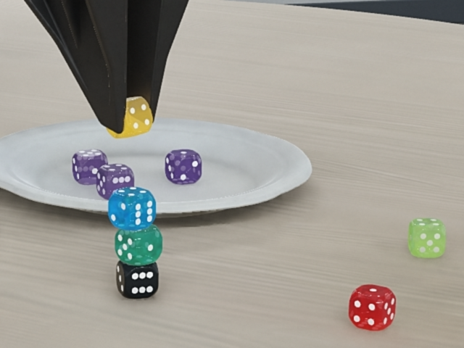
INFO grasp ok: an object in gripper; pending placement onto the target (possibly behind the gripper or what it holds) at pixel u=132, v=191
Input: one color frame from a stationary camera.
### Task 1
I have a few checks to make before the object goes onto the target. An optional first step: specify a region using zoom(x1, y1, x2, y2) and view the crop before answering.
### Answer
zoom(50, 90, 190, 230)
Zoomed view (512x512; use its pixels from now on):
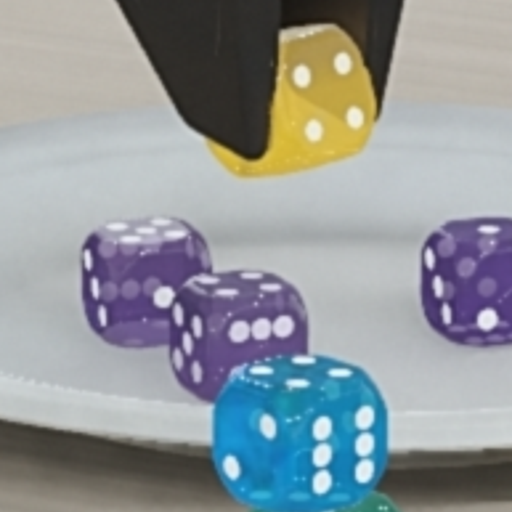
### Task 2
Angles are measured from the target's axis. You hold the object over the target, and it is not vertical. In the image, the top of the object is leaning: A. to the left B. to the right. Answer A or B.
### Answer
A
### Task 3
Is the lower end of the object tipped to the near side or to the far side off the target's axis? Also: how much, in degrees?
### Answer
near side, 8 deg
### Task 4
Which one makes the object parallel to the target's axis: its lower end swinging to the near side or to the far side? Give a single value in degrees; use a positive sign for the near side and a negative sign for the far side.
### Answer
-8
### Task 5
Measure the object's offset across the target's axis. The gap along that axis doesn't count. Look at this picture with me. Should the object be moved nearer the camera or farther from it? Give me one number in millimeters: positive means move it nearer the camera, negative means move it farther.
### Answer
+10.8 mm
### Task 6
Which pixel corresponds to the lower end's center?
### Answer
[300, 164]
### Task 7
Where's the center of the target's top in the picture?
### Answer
[301, 371]
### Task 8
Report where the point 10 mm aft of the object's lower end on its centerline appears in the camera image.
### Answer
[280, 73]
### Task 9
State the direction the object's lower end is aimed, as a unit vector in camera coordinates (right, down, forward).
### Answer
[0.21, 0.97, 0.14]
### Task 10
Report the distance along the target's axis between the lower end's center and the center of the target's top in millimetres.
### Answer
19.8 mm
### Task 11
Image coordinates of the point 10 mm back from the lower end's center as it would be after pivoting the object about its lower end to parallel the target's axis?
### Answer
[301, 74]
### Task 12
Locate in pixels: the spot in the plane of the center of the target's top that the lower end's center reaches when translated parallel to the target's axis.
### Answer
[298, 342]
